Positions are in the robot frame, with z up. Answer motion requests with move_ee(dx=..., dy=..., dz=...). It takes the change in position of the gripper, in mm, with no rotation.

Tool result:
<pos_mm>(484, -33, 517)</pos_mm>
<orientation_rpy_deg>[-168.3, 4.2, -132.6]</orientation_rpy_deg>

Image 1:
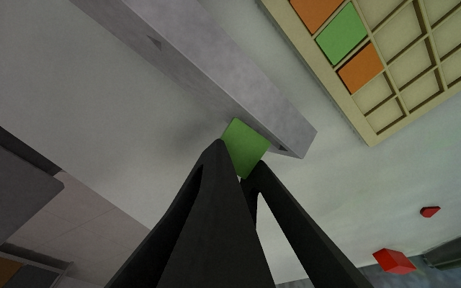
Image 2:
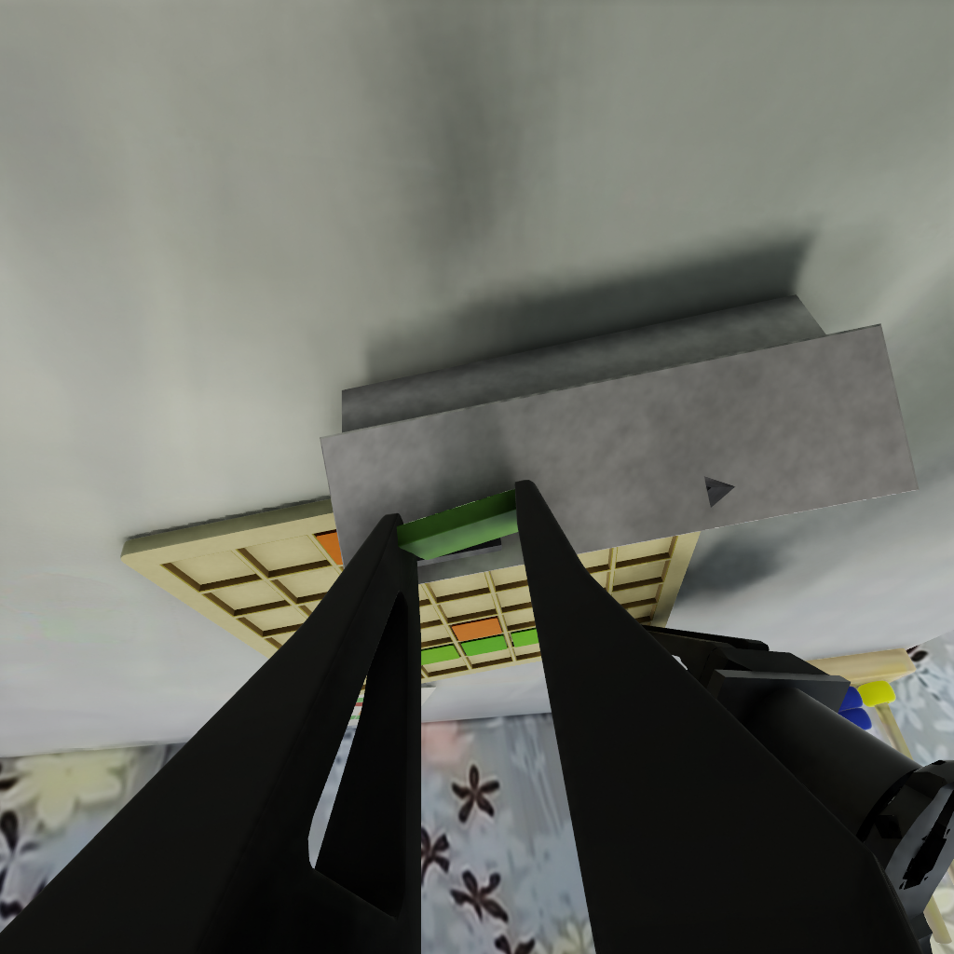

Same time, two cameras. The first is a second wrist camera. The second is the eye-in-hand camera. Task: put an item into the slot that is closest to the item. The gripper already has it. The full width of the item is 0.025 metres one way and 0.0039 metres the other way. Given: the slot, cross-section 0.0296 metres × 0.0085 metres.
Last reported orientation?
[-168.3, 4.2, -132.6]
